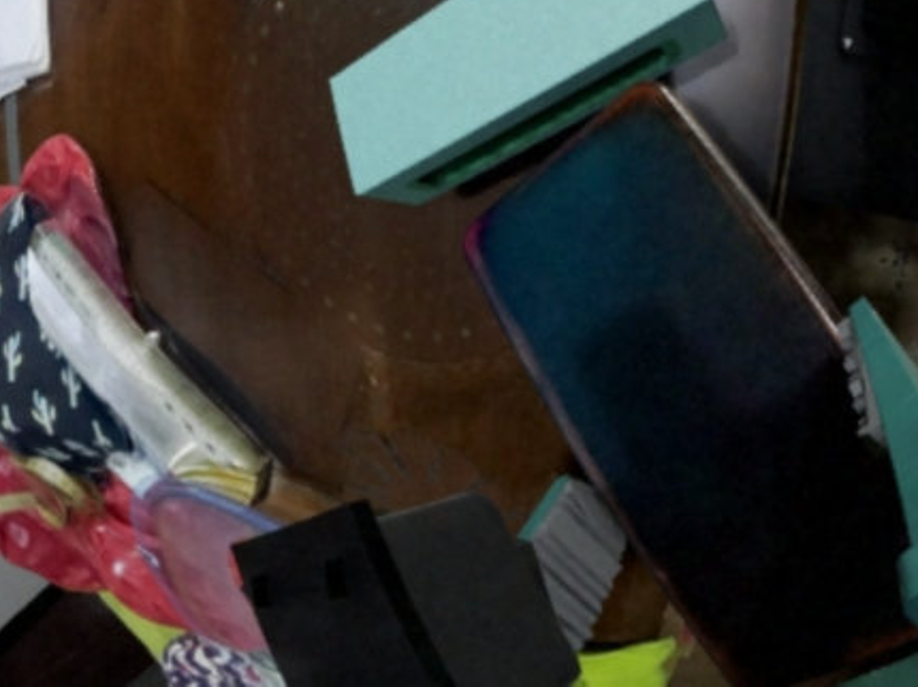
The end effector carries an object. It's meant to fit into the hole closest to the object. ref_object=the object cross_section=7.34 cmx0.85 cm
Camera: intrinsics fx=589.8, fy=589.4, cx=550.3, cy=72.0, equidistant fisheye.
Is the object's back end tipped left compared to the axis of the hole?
no
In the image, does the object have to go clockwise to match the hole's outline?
Yes.
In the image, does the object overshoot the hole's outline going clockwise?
No.
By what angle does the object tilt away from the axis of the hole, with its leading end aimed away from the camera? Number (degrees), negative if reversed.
5
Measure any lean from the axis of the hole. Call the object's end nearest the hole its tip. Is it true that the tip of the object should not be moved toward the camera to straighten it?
No
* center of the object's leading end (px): [551, 159]
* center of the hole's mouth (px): [538, 124]
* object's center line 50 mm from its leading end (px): [653, 322]
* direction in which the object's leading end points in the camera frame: [-0.48, -0.72, 0.50]
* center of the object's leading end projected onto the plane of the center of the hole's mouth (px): [536, 121]
